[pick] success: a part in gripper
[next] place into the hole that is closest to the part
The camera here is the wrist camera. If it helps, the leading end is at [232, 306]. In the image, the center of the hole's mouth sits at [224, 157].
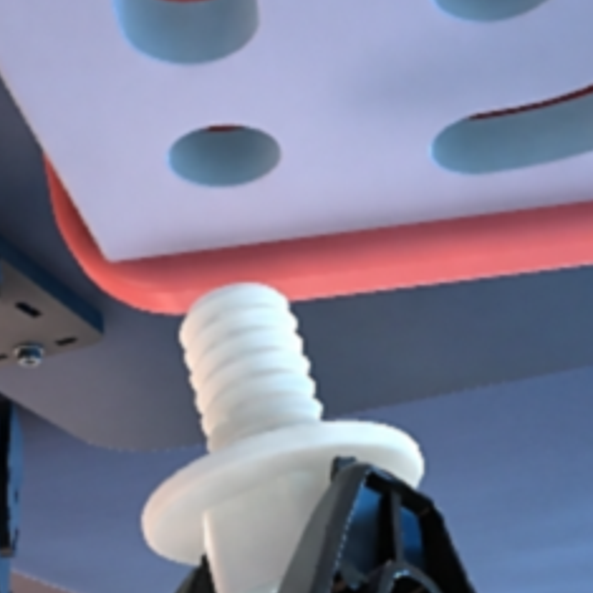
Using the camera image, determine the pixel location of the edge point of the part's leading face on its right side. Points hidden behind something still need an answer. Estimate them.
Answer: [283, 295]
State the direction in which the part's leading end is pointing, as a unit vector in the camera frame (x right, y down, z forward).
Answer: [-0.25, -0.88, 0.41]
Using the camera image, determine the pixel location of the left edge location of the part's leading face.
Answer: [181, 317]
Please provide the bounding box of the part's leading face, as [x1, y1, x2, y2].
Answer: [181, 276, 283, 334]
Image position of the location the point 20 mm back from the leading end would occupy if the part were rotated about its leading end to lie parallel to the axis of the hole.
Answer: [244, 459]
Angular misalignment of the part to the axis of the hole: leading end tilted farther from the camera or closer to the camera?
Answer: farther
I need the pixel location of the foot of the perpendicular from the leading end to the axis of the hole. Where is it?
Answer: [238, 335]
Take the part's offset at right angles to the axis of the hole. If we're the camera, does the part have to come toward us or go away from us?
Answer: away from us
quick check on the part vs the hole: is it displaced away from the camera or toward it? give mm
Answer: toward the camera, 9 mm
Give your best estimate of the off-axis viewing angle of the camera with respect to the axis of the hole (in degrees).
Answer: 58
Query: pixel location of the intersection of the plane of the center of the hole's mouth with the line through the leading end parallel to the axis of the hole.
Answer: [218, 120]
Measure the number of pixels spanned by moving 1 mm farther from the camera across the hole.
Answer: 4.0
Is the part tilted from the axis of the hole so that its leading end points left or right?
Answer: left
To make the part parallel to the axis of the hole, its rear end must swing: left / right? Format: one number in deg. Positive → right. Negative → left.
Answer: -9
